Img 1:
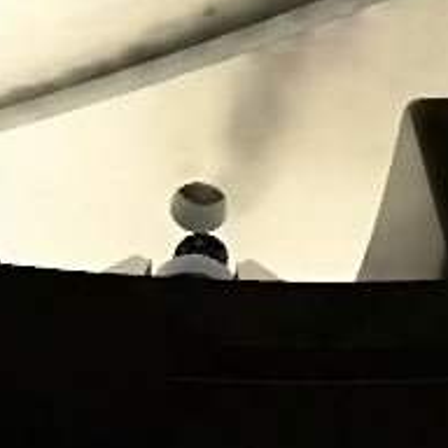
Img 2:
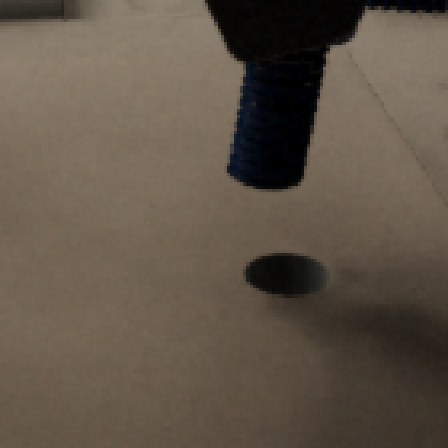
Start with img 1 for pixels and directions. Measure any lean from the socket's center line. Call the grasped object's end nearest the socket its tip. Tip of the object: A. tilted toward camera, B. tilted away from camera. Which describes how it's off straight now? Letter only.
B
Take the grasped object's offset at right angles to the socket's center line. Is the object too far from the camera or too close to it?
Too far from the camera, by 2.2 mm.
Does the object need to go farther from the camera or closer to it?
Closer to the camera, by 2.2 mm.
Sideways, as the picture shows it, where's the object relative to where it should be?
Too far right
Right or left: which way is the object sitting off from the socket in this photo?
right
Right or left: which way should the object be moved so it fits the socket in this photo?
left
